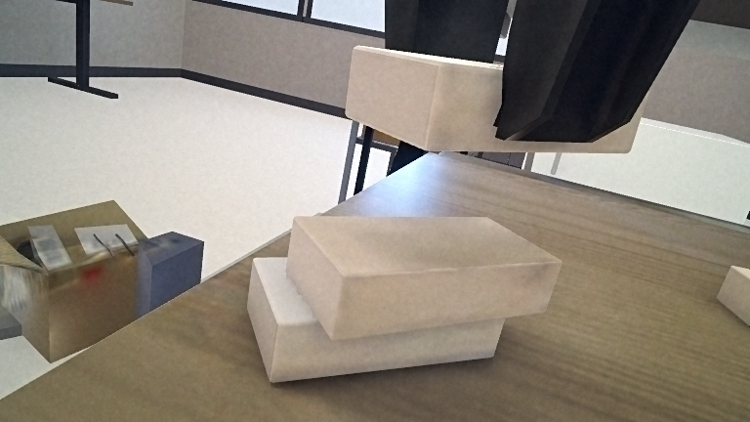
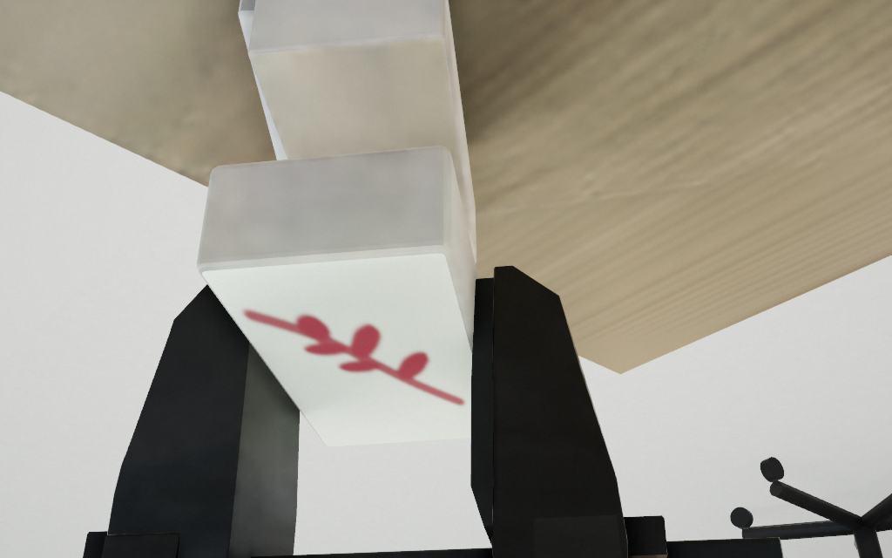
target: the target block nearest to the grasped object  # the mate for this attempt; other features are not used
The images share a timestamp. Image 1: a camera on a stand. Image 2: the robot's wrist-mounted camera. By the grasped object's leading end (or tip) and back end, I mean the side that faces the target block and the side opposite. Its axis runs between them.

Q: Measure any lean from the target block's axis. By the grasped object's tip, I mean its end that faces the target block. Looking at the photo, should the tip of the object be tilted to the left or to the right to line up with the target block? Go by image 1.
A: To the left.

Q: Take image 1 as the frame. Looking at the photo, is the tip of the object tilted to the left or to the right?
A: To the right.

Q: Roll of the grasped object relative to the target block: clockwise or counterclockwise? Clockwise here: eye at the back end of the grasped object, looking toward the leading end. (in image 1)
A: Counterclockwise

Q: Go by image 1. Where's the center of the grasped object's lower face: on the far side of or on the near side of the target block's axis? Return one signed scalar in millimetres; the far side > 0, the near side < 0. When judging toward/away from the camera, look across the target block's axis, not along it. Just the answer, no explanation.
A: 3.6

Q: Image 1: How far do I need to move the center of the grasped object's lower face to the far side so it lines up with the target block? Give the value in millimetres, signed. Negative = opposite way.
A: -3.6

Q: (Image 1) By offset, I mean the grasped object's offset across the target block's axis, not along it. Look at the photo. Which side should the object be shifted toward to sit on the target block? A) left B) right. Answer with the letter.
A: A

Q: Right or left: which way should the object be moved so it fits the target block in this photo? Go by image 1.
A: left

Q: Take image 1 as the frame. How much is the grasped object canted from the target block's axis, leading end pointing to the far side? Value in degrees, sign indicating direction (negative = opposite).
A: 1

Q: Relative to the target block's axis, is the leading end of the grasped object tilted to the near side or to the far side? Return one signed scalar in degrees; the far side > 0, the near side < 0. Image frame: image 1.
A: 1

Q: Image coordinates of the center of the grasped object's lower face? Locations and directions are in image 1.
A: (491, 136)

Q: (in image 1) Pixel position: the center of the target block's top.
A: (431, 238)

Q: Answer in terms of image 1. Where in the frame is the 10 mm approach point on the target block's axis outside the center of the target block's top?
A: (441, 199)

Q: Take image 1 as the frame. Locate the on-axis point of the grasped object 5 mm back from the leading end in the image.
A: (496, 114)

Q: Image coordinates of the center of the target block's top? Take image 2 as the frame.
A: (377, 175)

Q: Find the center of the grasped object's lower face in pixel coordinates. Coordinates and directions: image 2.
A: (377, 277)

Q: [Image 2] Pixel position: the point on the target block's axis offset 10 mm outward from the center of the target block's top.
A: (375, 222)

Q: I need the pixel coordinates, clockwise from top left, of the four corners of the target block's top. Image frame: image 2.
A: (242, 52), (446, 34), (477, 265), (328, 275)

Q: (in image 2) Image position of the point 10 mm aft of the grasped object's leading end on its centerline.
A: (374, 337)

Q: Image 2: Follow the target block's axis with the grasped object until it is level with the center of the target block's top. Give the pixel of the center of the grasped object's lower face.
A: (382, 143)

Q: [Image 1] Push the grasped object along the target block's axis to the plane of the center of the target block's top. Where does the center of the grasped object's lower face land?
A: (463, 241)
